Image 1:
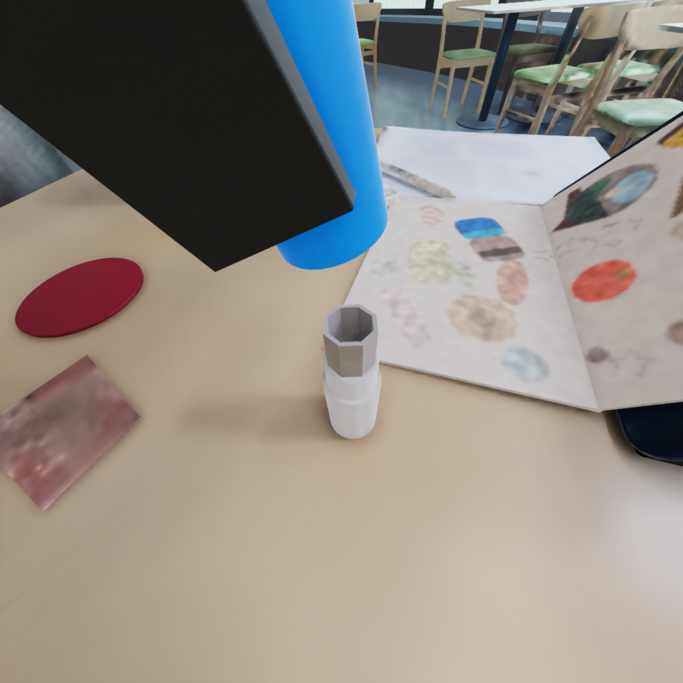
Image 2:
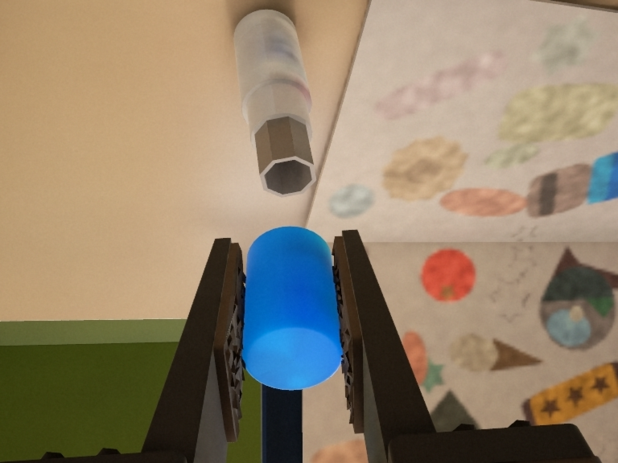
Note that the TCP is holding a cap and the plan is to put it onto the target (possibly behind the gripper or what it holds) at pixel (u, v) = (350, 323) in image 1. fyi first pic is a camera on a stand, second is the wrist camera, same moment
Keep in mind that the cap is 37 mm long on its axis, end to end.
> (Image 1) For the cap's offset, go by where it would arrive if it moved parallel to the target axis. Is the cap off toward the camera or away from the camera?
toward the camera
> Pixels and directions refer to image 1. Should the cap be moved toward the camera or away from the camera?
away from the camera
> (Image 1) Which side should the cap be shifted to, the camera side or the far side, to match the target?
The far side, 3.3 mm.
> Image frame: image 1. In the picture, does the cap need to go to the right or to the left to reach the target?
It needs to go to the right.
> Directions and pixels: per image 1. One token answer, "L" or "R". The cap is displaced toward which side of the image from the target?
L
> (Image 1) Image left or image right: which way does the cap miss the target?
Image left
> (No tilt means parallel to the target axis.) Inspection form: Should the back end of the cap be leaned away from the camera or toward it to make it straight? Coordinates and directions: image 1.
The back end should be leaned 3° away from the camera.
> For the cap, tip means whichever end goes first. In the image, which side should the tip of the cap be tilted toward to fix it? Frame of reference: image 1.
Left
